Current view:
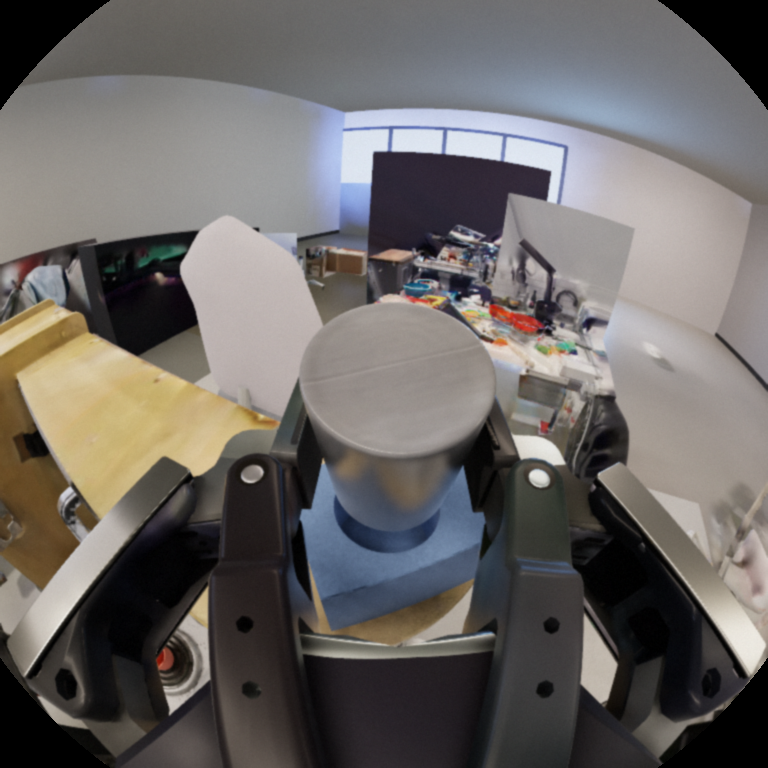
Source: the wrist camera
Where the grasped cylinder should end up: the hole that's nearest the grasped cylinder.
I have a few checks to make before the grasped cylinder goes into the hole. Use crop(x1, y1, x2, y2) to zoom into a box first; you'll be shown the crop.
crop(120, 220, 530, 630)
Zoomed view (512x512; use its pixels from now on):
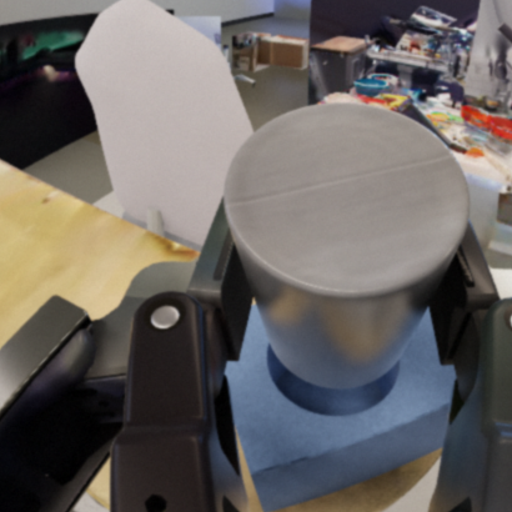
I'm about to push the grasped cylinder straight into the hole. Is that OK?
Not yet. Tilt the grasped cylinder's tail end 18 degrees away from the viewer, pivoting on its bottom. Then guide it straight in.
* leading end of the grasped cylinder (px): (338, 318)
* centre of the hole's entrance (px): (333, 356)
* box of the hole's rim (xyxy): [266, 307, 399, 415]
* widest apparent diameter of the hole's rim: 133 px
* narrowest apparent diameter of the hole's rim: 108 px
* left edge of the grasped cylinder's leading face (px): (266, 308)
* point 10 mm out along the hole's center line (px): (335, 339)
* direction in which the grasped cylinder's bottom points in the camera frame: [-0.02, 0.61, 0.79]
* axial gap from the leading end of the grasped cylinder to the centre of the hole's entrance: 20.2 mm
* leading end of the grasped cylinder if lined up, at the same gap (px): (338, 318)
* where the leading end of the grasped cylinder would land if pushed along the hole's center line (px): (333, 356)
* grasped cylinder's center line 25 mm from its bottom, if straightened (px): (345, 256)
